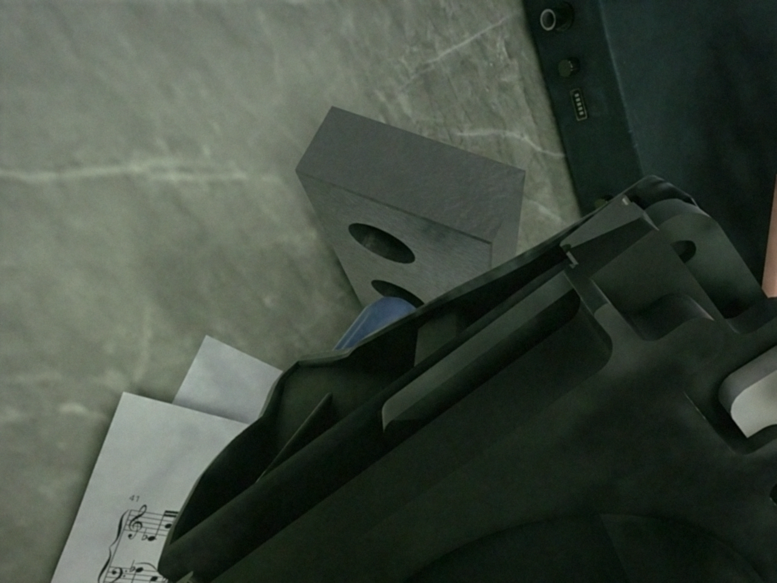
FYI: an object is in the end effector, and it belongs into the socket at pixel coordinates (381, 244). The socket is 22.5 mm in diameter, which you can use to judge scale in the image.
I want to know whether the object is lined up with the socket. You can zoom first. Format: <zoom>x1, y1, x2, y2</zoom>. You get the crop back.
<zoom>310, 170, 590, 450</zoom>
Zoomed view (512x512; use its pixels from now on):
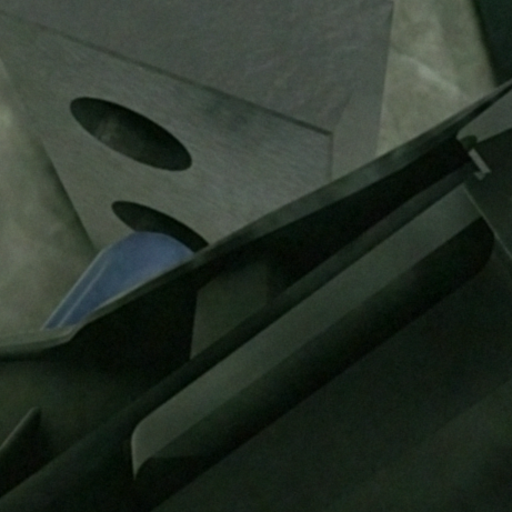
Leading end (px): (179, 254)
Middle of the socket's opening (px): (130, 135)
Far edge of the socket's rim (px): (123, 155)
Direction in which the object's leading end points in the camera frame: [0.58, -0.76, 0.30]
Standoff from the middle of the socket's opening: 14.6 mm
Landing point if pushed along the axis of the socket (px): (217, 177)

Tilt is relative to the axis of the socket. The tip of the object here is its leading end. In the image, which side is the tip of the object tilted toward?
Right

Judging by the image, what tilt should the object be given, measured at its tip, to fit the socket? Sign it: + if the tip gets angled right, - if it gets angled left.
-10°

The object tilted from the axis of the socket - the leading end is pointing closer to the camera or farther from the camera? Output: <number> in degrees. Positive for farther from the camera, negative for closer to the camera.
2
